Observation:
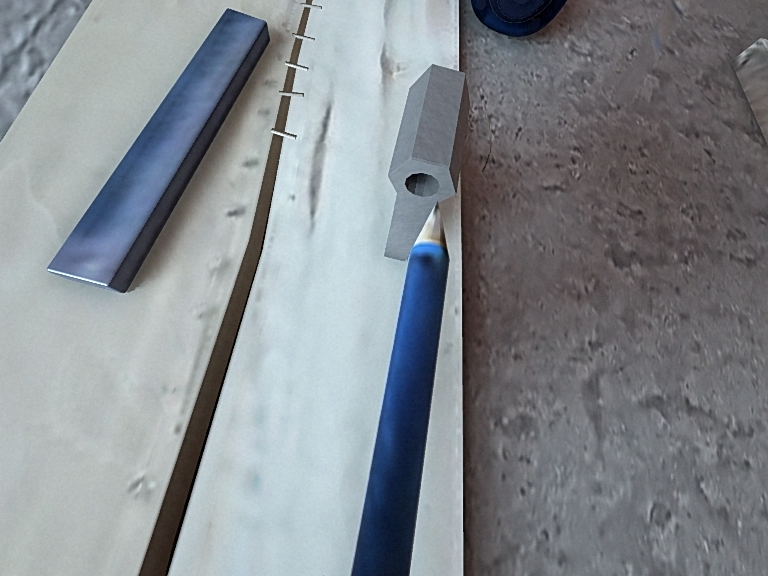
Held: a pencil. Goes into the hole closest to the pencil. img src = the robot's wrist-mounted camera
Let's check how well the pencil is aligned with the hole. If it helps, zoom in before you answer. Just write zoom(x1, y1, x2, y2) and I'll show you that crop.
zoom(370, 130, 540, 300)
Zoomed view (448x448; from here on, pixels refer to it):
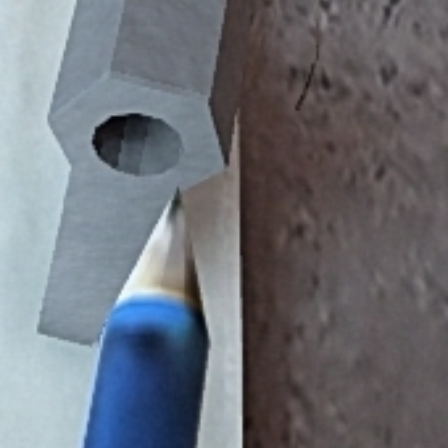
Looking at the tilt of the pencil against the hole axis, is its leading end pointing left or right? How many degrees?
Left, 1°
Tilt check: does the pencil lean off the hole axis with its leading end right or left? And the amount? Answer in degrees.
Left, 1°
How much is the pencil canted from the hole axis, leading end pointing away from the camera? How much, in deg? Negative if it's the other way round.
1
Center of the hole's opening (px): (137, 146)
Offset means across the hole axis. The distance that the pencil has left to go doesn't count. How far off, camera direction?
2.6 mm too far from the camera.
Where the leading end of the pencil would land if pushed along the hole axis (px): (181, 172)
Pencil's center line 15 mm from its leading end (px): (155, 336)
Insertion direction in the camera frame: [0.20, -0.93, 0.31]
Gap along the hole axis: 1.4 mm
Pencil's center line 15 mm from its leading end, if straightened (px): (152, 338)
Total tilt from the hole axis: 2°
